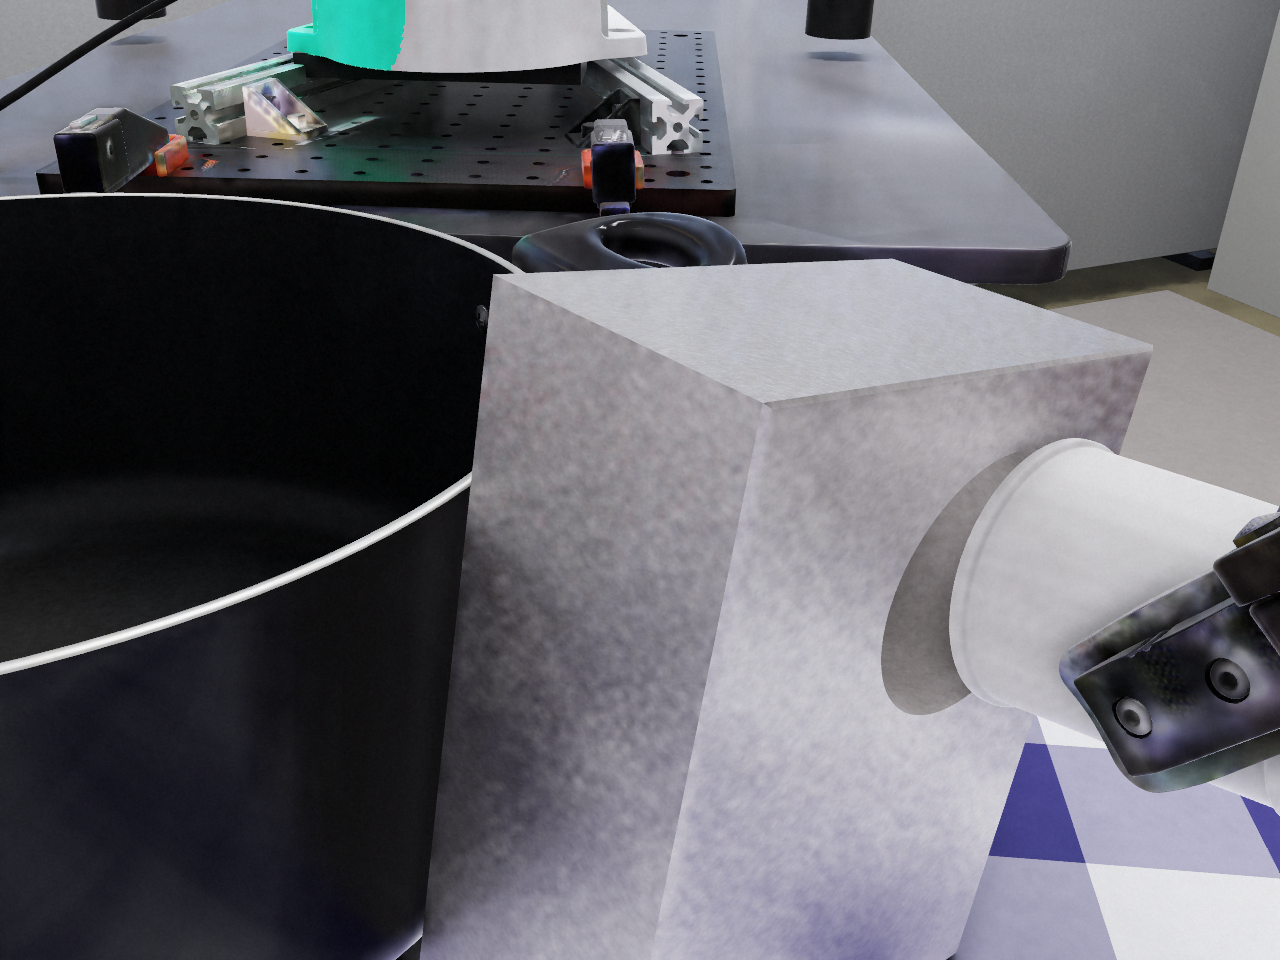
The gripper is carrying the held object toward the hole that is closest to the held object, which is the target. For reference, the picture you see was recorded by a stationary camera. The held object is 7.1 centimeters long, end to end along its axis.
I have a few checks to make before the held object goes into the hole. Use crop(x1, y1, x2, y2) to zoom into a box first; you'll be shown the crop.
crop(640, 210, 1260, 830)
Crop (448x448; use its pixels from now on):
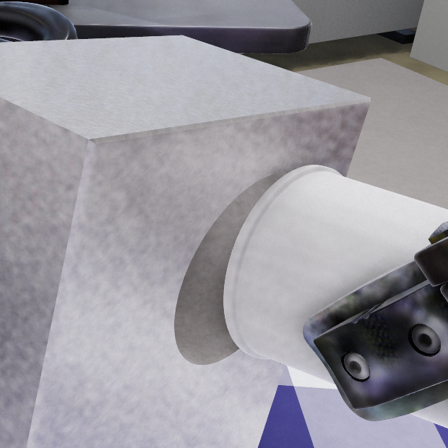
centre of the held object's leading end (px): (289,261)
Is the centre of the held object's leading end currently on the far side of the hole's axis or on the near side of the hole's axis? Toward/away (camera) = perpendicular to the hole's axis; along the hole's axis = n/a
far side
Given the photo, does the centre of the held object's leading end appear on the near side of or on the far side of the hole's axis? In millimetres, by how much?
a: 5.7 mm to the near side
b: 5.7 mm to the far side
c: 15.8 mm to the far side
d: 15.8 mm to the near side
b
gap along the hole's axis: 5.2 mm
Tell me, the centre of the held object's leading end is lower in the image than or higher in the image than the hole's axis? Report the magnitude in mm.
6.2 mm higher
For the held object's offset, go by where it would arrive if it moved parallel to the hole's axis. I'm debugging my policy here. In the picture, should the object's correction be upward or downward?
Downward
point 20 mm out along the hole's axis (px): (327,313)
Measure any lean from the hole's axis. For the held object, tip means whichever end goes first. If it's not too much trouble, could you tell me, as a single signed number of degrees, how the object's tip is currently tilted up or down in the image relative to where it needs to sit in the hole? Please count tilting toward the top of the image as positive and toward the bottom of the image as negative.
-6°
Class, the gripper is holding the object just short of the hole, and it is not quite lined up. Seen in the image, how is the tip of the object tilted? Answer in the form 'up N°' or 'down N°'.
down 6°
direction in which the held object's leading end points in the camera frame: [-0.61, -0.26, 0.75]
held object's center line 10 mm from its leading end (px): (330,276)
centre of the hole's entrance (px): (246,271)
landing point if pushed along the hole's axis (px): (269,251)
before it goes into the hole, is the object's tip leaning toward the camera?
no
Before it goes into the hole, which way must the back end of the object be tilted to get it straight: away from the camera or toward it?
The back end must be tilted 7° away from the camera.
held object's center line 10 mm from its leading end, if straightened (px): (330,281)
